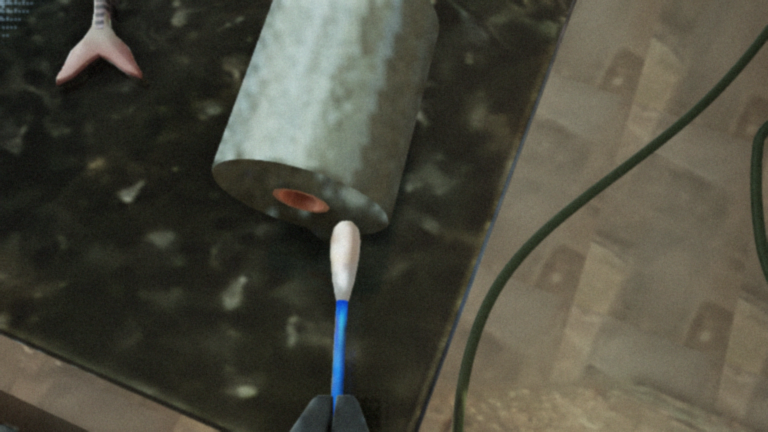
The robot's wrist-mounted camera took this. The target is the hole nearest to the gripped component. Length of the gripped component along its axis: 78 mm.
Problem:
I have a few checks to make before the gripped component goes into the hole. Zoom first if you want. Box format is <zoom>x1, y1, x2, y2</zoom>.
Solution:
<zoom>230, 170, 490, 430</zoom>
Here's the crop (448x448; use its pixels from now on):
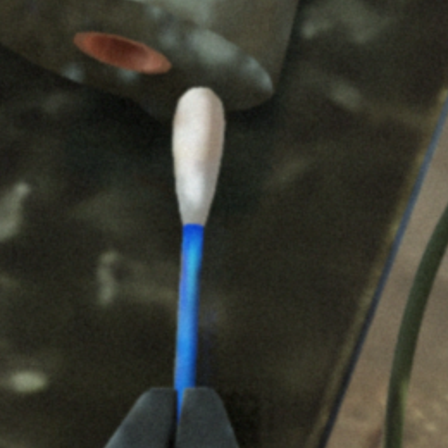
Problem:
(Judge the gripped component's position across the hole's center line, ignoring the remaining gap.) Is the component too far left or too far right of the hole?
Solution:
right
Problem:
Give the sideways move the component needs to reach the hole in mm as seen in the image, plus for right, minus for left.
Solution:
-10.2 mm
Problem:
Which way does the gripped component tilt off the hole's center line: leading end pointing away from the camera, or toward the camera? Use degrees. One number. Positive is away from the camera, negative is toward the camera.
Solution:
7
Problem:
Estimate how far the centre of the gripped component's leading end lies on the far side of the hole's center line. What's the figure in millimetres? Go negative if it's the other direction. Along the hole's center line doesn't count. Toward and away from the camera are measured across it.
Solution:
-4.8
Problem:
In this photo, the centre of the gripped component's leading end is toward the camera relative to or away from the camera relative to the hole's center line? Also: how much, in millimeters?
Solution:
4.8 mm toward
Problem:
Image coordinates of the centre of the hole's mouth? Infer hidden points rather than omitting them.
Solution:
(122, 53)
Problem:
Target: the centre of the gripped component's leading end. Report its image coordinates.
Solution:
(201, 89)
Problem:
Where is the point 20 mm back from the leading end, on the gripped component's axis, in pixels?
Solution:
(192, 257)
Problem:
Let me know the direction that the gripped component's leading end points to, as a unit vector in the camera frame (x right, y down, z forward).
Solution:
[0.02, -0.92, 0.40]
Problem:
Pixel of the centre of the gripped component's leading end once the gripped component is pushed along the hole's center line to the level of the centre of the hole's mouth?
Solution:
(207, 65)
